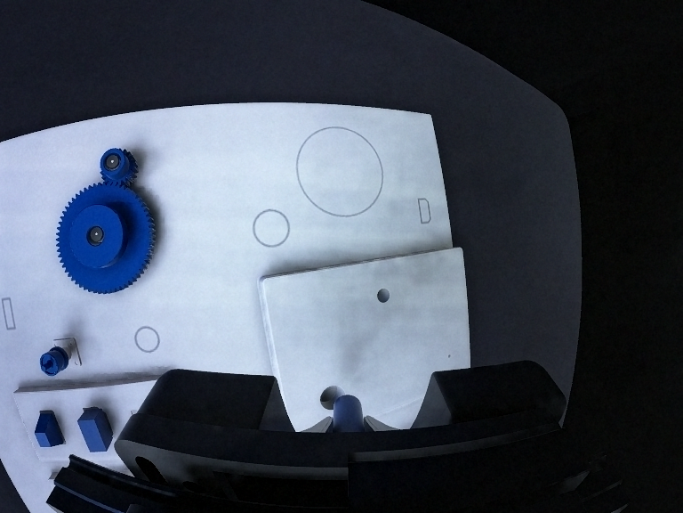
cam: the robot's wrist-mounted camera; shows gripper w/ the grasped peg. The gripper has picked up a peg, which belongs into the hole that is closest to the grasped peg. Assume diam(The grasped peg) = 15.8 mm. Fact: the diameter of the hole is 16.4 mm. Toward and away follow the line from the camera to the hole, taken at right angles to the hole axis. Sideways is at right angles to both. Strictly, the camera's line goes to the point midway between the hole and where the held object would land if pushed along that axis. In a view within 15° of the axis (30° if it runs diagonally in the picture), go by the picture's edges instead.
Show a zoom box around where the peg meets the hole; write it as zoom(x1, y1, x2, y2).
zoom(290, 350, 410, 470)
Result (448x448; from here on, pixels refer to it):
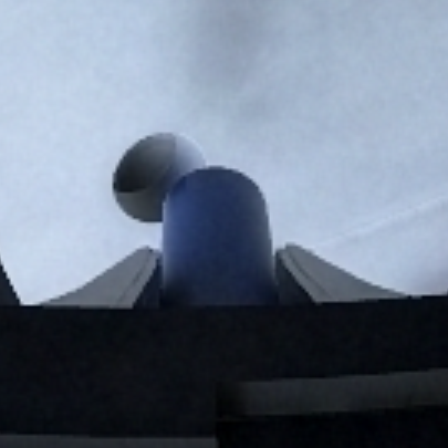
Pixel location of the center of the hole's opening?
[160, 178]
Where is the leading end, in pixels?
[215, 211]
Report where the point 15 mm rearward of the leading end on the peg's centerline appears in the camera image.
[217, 255]
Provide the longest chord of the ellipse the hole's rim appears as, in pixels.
97
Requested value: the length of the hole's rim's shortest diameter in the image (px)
83
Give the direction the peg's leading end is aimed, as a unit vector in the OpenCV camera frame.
[0.00, 0.04, 1.00]
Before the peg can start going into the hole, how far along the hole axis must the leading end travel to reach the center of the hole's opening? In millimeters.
22.4 mm
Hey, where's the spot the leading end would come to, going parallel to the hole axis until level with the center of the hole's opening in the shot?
[160, 160]
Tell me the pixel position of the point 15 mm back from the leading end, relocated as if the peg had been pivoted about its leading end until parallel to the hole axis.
[258, 251]
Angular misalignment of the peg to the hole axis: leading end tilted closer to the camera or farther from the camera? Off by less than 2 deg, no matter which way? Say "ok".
farther
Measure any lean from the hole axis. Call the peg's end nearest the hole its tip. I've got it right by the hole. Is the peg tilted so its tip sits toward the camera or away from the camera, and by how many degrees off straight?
Tip away from the camera, 16°
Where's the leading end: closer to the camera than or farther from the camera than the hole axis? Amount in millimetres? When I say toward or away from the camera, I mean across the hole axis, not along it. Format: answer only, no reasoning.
2.7 mm closer
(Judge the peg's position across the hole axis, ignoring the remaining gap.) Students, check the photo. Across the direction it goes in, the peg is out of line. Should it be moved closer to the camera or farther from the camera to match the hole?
Farther
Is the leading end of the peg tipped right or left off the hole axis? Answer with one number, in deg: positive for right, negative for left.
17
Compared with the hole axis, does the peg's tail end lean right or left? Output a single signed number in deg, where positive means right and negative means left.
-17
